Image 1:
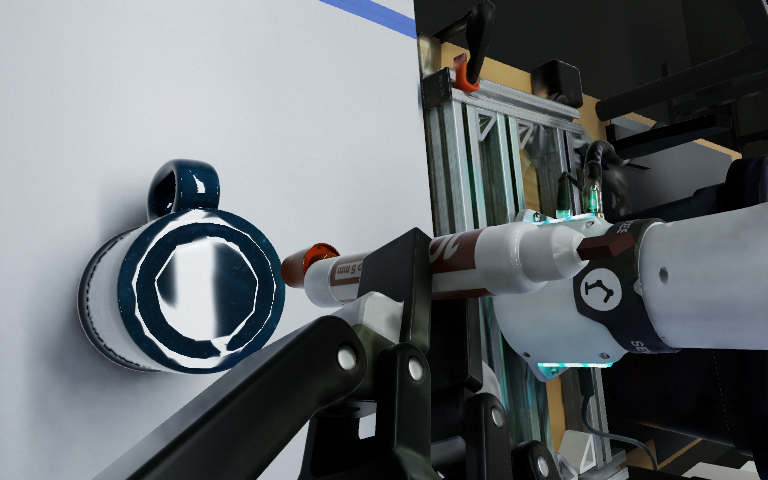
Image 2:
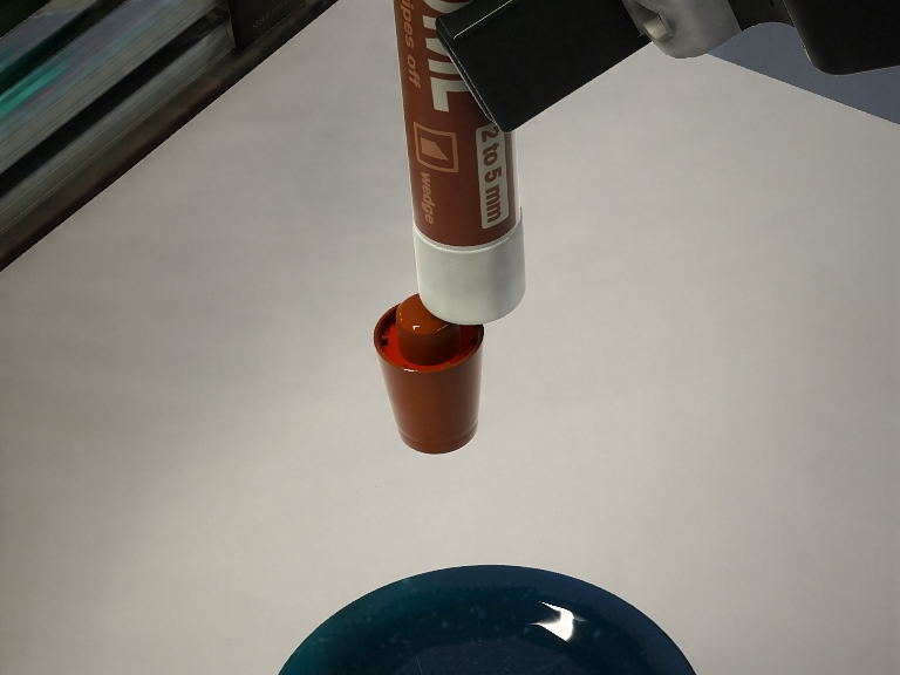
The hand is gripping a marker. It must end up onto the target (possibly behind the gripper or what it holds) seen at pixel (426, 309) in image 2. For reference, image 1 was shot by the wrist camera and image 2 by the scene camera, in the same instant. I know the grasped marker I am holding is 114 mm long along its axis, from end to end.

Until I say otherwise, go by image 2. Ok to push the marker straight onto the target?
Not yet. Shift the marker 8.1 mm to the left and 2.4 mm toward the viewer. Then slide it straight on.
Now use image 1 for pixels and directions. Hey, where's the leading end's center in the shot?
(324, 283)
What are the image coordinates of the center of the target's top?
(331, 265)
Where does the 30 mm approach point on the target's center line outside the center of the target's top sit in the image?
(380, 256)
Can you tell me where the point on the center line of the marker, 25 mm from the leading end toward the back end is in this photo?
(364, 278)
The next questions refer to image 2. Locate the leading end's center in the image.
(472, 288)
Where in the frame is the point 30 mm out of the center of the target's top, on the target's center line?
(410, 171)
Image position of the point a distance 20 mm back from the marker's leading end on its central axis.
(465, 198)
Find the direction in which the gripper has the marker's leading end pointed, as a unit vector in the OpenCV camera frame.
[0.06, 0.72, 0.70]
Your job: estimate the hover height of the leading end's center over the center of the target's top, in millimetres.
1.4 mm
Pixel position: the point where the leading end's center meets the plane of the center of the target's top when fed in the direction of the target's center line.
(473, 294)
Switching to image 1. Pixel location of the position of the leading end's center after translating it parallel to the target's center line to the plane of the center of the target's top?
(322, 284)
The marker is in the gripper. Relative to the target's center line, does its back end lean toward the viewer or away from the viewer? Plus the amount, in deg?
Toward, 0.9 deg
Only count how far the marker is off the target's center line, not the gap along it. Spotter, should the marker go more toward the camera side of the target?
No
